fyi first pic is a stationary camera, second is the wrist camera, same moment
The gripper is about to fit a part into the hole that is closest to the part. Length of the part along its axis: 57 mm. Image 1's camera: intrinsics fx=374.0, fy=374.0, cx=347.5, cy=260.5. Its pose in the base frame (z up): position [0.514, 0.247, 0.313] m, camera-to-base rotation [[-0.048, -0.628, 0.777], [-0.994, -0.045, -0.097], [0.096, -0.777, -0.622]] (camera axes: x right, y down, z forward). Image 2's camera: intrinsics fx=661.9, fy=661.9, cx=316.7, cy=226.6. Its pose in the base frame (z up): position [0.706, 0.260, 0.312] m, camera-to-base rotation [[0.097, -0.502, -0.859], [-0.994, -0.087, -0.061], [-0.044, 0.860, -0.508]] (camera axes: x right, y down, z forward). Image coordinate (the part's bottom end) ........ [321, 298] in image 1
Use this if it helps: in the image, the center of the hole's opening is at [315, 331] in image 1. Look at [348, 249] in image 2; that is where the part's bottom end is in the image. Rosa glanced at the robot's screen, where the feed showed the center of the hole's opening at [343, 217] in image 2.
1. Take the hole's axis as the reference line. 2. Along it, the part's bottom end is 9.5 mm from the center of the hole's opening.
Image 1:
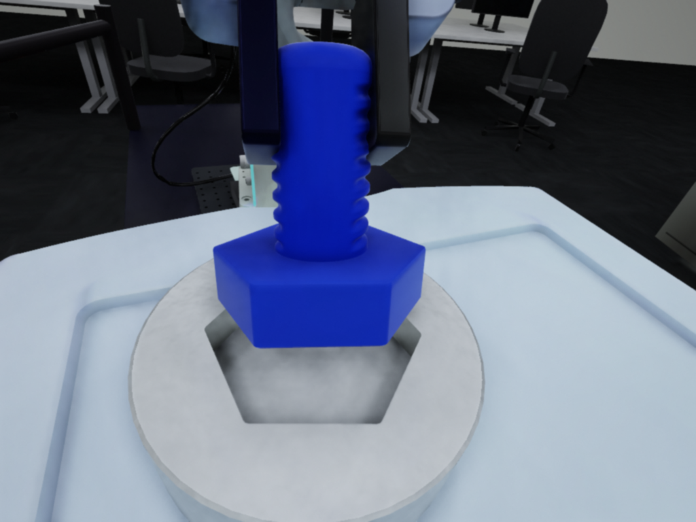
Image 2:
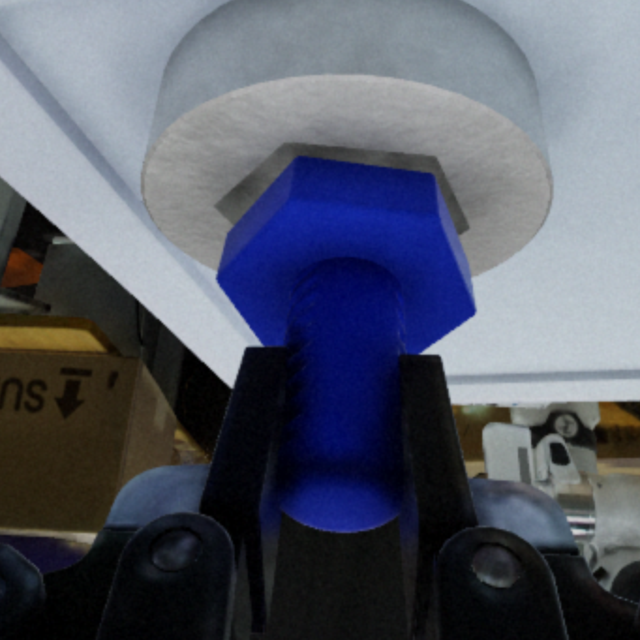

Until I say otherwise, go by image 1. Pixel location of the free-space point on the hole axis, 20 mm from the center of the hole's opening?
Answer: [319, 275]
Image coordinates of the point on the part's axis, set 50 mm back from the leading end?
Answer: [320, 85]
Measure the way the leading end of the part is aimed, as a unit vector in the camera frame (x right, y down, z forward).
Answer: [-0.02, 0.94, 0.35]
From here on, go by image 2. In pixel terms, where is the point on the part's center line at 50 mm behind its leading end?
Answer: [338, 466]
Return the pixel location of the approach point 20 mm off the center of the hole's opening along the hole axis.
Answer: [341, 299]
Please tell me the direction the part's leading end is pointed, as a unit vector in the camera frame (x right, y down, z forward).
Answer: [0.07, -0.65, 0.76]
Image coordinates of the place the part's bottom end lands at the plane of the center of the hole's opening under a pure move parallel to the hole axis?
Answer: [349, 211]
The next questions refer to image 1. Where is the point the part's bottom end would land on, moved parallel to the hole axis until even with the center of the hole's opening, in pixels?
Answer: [319, 323]
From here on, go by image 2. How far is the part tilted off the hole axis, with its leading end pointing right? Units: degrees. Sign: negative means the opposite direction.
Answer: 0.9
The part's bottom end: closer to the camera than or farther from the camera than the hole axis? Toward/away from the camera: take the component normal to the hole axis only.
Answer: Closer
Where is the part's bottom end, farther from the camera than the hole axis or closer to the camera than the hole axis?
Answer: Closer
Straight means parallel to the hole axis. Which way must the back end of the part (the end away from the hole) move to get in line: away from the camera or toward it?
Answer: Away from the camera
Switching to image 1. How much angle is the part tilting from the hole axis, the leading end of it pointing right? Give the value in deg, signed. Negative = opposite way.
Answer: 3.8
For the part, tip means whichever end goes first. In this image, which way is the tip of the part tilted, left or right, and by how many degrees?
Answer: Right, 3.8 degrees
